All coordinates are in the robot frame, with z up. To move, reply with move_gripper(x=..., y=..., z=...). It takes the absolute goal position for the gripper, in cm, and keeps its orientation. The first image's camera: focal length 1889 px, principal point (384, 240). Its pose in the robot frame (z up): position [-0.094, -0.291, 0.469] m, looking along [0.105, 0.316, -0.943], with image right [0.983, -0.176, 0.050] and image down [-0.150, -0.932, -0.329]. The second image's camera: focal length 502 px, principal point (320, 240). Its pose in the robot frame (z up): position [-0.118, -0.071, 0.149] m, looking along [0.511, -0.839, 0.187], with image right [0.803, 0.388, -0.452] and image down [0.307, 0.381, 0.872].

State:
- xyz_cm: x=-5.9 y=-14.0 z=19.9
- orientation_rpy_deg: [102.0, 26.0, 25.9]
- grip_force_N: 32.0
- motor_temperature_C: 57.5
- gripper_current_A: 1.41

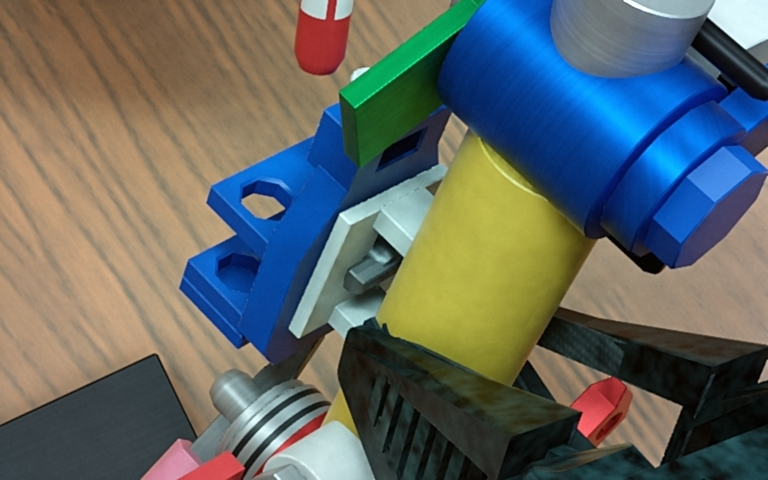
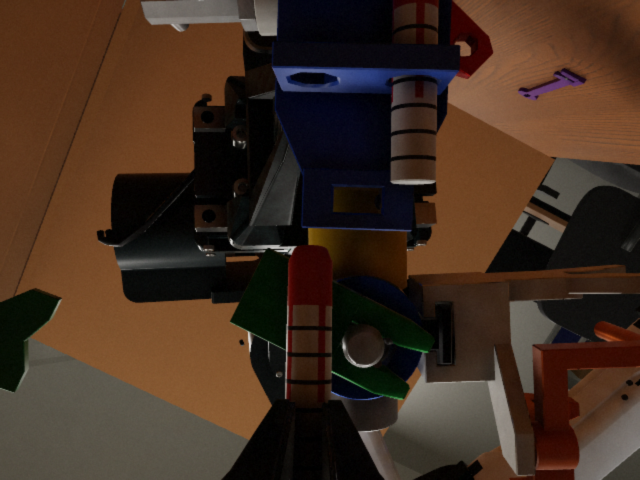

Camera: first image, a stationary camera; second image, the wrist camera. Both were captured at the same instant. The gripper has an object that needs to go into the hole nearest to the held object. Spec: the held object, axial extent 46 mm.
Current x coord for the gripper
-5.9
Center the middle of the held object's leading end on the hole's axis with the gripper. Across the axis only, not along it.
move_gripper(x=-5.9, y=-14.0, z=19.9)
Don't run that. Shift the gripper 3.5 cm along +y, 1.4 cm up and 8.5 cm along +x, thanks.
move_gripper(x=2.6, y=-10.5, z=21.3)
